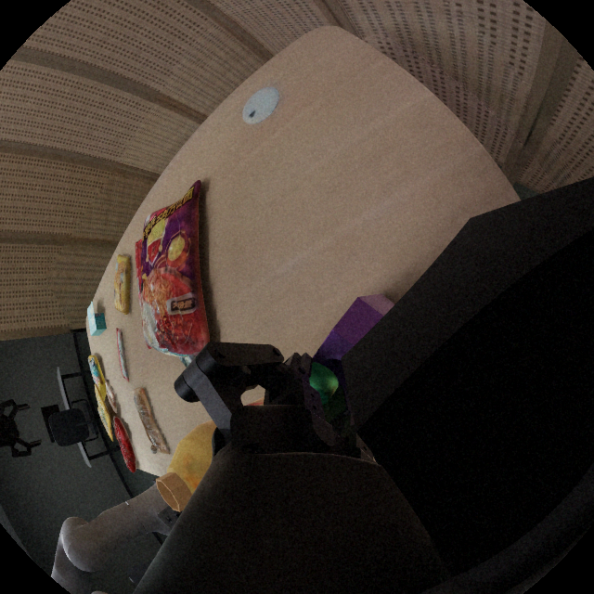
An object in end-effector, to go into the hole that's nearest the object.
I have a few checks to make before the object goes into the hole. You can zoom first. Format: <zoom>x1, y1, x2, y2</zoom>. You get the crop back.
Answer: <zoom>290, 290, 410, 410</zoom>
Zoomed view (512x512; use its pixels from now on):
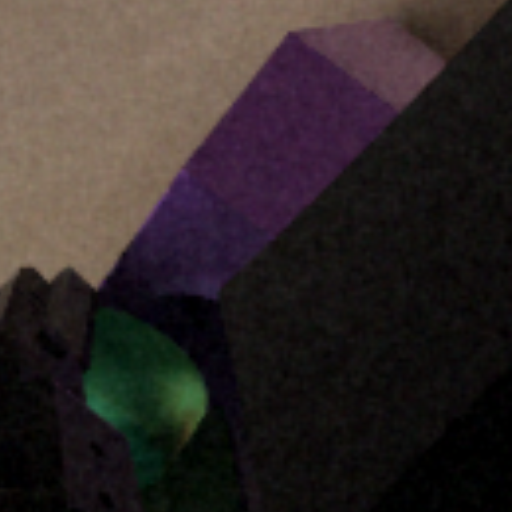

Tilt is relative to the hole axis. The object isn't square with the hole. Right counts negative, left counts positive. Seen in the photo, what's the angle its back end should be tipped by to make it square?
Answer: 3°

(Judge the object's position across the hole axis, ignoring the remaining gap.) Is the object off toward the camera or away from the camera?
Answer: away from the camera

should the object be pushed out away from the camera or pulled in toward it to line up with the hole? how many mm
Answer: pulled in toward the camera, 10 mm
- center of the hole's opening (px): (220, 365)
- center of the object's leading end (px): (130, 365)
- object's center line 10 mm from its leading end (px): (103, 406)
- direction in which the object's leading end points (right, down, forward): [0.52, -0.55, 0.65]

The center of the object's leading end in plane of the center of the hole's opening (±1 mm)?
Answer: no
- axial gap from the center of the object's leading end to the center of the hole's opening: 5 mm
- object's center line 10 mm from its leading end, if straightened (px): (100, 405)
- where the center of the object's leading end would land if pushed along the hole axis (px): (144, 347)
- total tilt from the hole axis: 3 degrees
